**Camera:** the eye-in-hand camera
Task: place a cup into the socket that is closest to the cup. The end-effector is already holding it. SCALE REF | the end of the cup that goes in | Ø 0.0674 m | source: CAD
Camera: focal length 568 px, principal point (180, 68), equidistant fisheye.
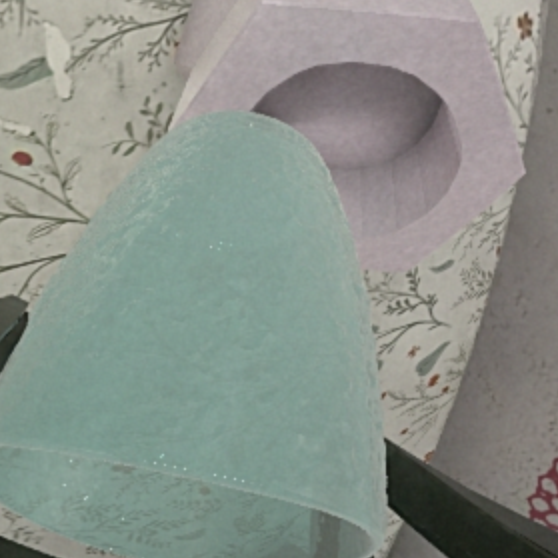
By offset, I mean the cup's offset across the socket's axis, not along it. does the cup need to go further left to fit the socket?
no

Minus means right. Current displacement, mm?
32.1 mm
